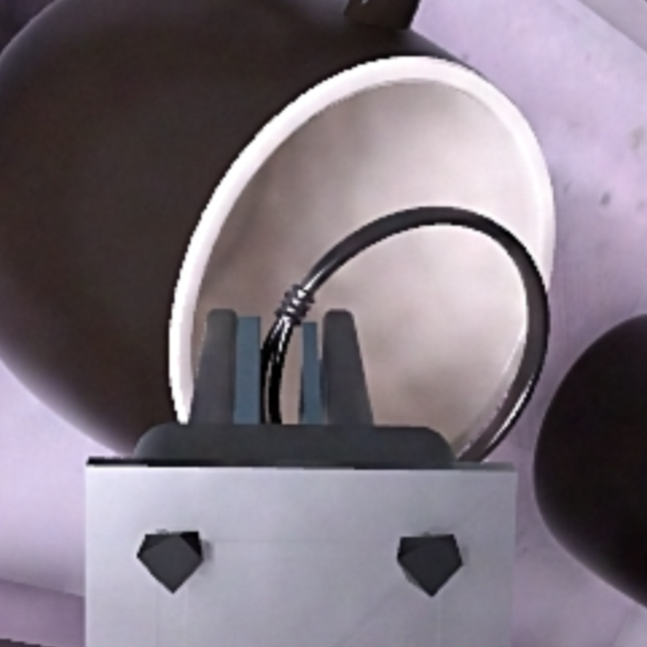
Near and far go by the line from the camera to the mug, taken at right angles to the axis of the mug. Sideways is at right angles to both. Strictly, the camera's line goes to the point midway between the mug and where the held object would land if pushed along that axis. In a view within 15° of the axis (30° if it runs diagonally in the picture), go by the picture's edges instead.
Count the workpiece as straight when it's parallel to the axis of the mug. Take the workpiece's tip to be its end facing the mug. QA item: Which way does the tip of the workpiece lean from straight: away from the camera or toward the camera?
The tip leans 6.1° away from the camera.
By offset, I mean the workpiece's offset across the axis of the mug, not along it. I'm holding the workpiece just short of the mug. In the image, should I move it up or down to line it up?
up
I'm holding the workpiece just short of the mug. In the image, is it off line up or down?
down
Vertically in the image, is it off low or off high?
Low
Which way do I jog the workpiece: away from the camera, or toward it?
away
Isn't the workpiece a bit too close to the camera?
Yes
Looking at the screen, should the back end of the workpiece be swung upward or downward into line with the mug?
upward
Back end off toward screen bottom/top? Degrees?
Toward screen bottom, 6.6°
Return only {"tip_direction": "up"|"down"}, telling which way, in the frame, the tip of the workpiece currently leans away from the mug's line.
{"tip_direction": "up"}
